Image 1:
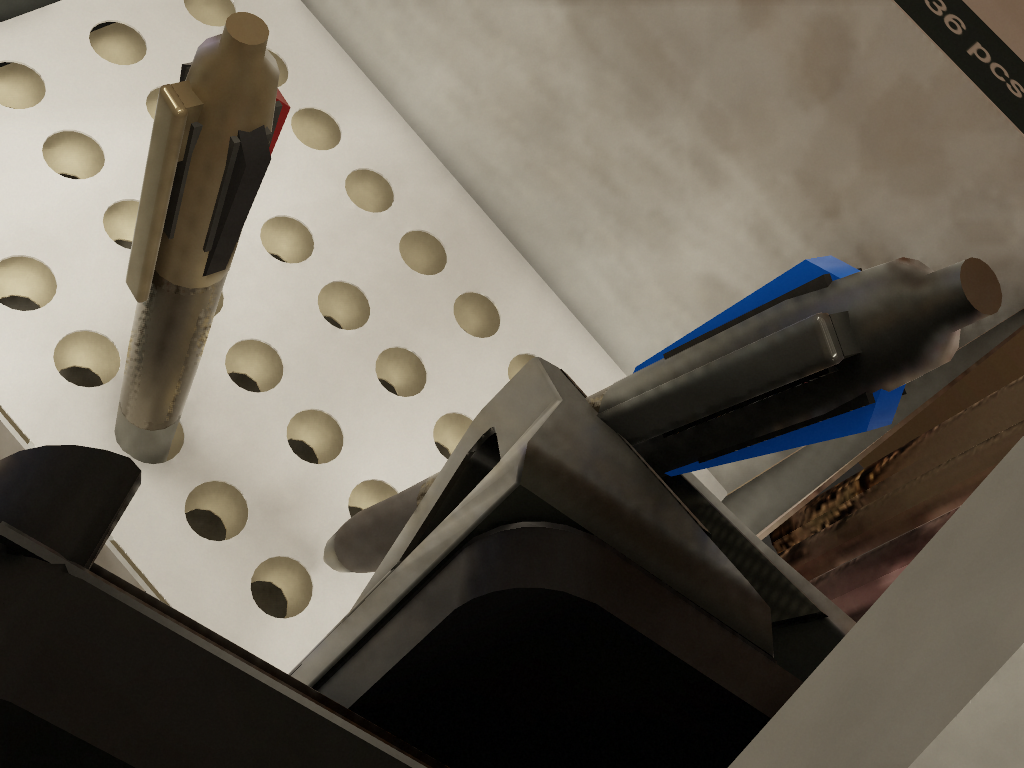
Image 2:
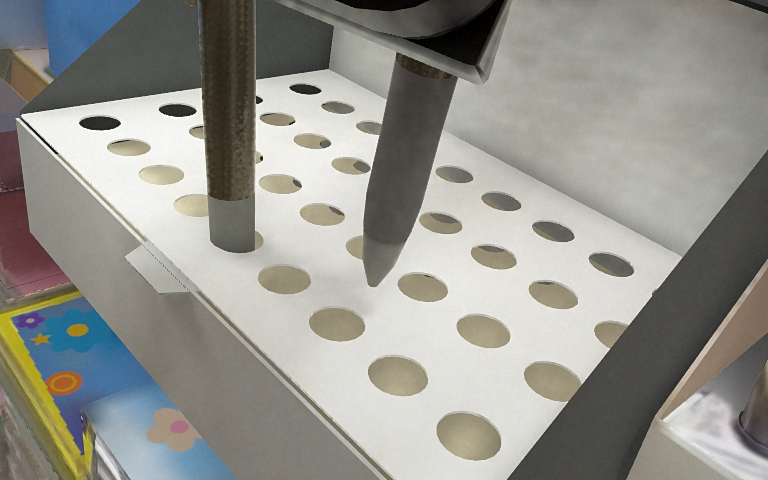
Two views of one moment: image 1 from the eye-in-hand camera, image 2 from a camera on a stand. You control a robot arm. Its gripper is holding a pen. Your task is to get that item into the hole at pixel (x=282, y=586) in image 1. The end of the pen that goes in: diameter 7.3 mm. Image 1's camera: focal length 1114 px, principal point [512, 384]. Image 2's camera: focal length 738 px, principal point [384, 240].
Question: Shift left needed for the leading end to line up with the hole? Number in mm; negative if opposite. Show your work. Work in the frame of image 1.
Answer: Leading end at [329, 558], hole at [282, 586]
Gap along the axis ≈ 8.8 mm
Pushed straight in, it lands at [315, 571]
Its miss has a component of 31.3 px right
Scale that way ≈ 5.21 px/mm
Offset = 31.3 / 5.21 = 6.0 mm
Answer: 6.0
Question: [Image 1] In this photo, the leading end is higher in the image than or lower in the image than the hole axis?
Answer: Higher
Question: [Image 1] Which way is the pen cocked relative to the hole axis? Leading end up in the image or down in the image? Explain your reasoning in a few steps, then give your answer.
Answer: Leading end at [329, 558]
50 mm back along its center line: [450, 507]
If it were straight, that would be at [433, 464]
The difference has a component of 38.7 px down in the image
At about 6.35 px/mm, that's 38.7 / 6.35 = 6.1 mm
Its back end leans asin(6.1 / 50) = 7° that way, so its leading end points up in the image
Answer: Up
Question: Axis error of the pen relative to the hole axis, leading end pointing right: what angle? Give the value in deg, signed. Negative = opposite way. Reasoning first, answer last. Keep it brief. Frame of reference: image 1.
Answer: Leading end at [329, 558]
50 mm back along its center line: [450, 507]
If it were straight, that would be at [433, 464]
The difference has a component of 20.1 px right
At about 6.36 px/mm, that's 20.1 / 6.36 = 3.2 mm
Its back end leans asin(3.2 / 50) = 4° that way, so its leading end points left
Answer: -4
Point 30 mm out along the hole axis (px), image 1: [332, 540]
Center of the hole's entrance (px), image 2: [337, 323]
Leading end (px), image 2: [372, 283]
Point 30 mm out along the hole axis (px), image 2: [354, 197]
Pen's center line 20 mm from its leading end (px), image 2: [392, 206]
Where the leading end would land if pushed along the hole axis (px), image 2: [367, 317]
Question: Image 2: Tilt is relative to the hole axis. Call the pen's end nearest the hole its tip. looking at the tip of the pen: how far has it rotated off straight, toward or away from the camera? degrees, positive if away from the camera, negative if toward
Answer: +7°
